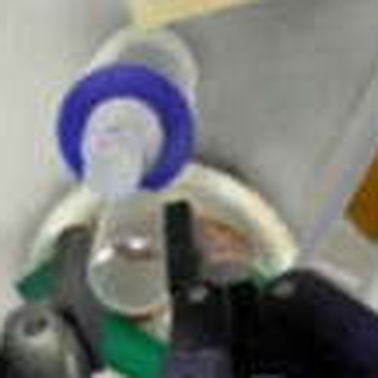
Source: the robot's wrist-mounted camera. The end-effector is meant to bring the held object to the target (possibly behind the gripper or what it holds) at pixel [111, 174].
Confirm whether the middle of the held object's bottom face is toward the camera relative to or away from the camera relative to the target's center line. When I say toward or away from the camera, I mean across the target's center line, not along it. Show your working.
Leading end at x=141, y=227, target at x=111, y=174
Gap along the axis ≈ 17.5 mm
Pushed straight on, it lands at x=145, y=207
Its miss has a component of 22.3 px away from the camera
Scale that way ≈ 3.09 px/mm
Offset = 22.3 / 3.09 = 7.2 mm
Answer: Away
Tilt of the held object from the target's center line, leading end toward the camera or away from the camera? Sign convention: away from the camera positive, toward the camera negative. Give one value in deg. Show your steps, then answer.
Leading end at x=141, y=227
30 mm back along its center line: x=132, y=273
If it were straight, that would be at x=132, y=269
The difference has a component of 3.1 px away from the camera
At about 3.6 px/mm, that's 3.1 / 3.6 = 0.9 mm
Its rear end leans asin(0.9 / 30) = 2° that way, so its leading end points toward the camera
Answer: -2
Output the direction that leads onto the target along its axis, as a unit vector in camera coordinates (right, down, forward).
[0.00, -0.11, 0.99]
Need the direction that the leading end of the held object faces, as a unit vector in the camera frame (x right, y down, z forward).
[0.00, -0.14, 0.99]
